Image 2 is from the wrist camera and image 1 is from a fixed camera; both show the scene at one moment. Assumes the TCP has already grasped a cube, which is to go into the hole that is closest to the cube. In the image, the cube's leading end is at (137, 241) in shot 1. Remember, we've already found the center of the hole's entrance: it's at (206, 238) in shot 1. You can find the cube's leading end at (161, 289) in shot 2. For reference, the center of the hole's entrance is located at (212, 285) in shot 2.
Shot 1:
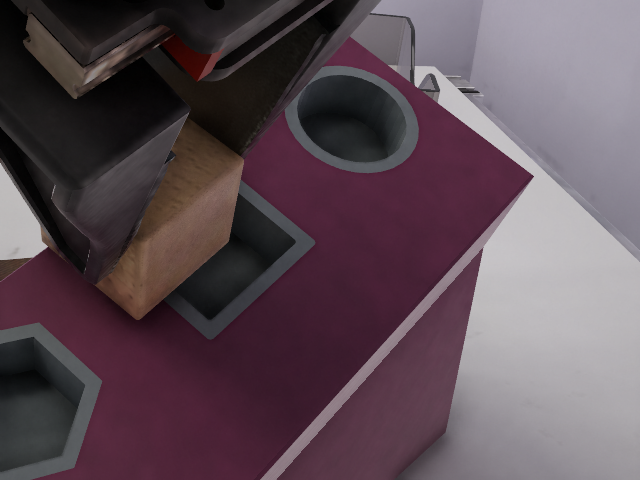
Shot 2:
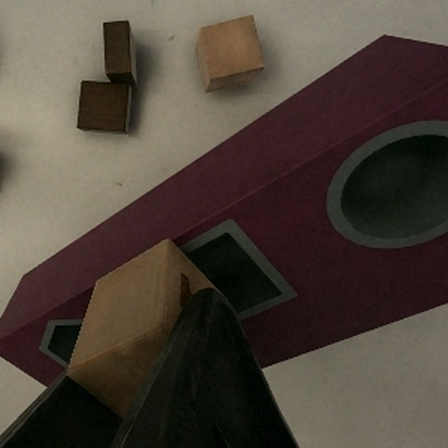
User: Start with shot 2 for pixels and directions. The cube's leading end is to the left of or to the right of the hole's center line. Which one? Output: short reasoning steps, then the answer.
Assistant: Leading end at (161, 289), hole at (212, 285)
Gap along the axis ≈ 1.6 mm
Pushed straight in, it lands at (161, 285)
Its miss has a component of 51.5 px to the left
Scale that way ≈ 3.13 px/mm
Offset = 51.5 / 3.13 = 16.5 mm
So: Left
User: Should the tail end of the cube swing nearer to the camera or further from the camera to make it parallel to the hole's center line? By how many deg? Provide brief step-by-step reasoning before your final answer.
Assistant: If it were straight, the cube would be seen about 49° from end-on
It's seen about 47° from end-on
Its tail end leans 49 - 47 = 2° nearer to the camera, so its leading end points further from the camera
So: 2° further
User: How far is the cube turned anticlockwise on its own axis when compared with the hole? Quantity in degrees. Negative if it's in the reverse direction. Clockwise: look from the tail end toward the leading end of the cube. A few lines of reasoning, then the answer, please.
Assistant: Across its leading end, its midline runs from (126, 307) to (199, 268)
Matched to the hole, that would run from (126, 307) to (200, 269)
So it's rolled about 1° anticlockwise
So: 1
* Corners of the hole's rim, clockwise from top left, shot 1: (111, 234), (203, 164), (297, 241), (209, 321)
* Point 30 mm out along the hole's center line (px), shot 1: (225, 160)
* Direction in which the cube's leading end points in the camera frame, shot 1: [-0.19, 0.57, 0.80]
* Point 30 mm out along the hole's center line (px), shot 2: (227, 387)
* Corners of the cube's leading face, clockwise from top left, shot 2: (96, 280), (168, 236), (228, 299), (155, 333)
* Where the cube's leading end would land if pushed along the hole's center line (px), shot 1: (136, 245)
